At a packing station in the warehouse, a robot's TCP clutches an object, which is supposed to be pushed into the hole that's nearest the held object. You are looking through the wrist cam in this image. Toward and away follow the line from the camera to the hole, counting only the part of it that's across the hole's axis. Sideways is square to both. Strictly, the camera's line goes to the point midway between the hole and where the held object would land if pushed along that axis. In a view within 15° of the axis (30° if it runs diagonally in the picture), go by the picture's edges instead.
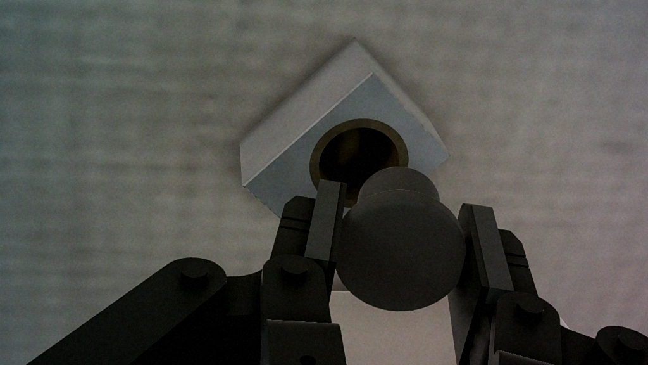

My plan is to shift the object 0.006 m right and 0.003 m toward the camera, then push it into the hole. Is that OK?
Not yet. That move goes the wrong way. Swing the object's back end 10° right and 5° away from the camera, pivoting on its leading end. Shift the object 0.006 m left and 0.003 m toward the camera. Then guide it straight in.
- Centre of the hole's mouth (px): (359, 164)
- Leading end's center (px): (398, 201)
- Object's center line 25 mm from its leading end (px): (399, 252)
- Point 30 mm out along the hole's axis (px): (378, 219)
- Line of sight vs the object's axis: 28°
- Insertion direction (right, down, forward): [-0.12, -0.47, 0.87]
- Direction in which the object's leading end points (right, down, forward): [0.08, -0.45, 0.89]
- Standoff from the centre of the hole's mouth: 0.021 m
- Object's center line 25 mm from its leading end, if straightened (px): (420, 255)
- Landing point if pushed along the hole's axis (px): (383, 164)
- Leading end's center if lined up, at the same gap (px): (372, 201)
